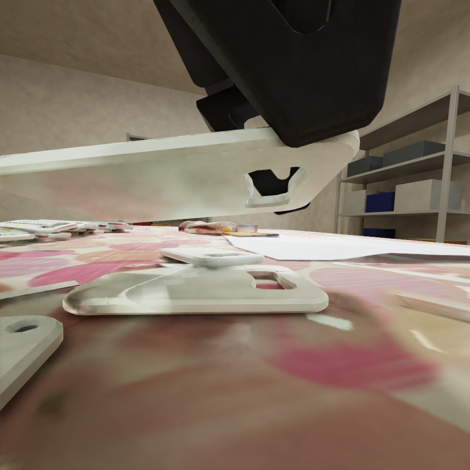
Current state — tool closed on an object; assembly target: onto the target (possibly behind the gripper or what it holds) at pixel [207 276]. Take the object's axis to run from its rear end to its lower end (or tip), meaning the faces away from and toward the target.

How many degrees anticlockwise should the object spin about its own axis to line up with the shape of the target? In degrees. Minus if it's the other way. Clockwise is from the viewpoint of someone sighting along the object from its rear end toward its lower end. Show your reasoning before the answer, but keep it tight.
Across its lower end, its midline runs from (66, 210) to (327, 187)
Matched to the target, that would run from (45, 203) to (317, 196)
So it's rolled about 10° clockwise
Answer: 10

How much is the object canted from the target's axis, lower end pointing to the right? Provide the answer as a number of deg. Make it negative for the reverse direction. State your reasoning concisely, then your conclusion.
Lower end at (190, 199)
10 mm back along its center line: (189, 169)
If it were straight, that would be at (191, 167)
The difference has a component of 1.8 px to the left
At about 3.24 px/mm, that's 1.8 / 3.24 = 0.6 mm
Its rear end leans asin(0.6 / 10) = 3° that way, so its lower end points to the right
Answer: 3

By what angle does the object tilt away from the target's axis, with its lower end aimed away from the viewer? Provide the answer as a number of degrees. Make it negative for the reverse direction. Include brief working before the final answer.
If it were straight, the object would be seen about 96° from end-on
It's seen about 110° from end-on
Its rear end leans 110 - 96 = 14° away from the viewer, so its lower end points toward the viewer
Answer: -14

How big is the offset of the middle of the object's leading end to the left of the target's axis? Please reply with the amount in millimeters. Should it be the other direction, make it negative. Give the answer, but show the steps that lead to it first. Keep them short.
Lower end at (190, 199), target at (207, 276)
Gap along the axis ≈ 29.4 mm
Pushed straight on, it lands at (188, 290)
Its miss has a component of 18.5 px to the left
Scale that way ≈ 2.75 px/mm
Offset = 18.5 / 2.75 = 6.7 mm
Answer: 6.7

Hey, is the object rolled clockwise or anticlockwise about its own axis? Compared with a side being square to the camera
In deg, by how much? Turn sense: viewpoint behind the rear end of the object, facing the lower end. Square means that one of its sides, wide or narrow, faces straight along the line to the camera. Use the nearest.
Clockwise, 17 degrees

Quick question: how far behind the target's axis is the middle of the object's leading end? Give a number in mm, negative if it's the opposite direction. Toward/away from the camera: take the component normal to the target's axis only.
-15.9

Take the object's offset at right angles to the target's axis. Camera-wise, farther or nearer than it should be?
Nearer
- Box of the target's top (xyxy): [63, 262, 327, 301]
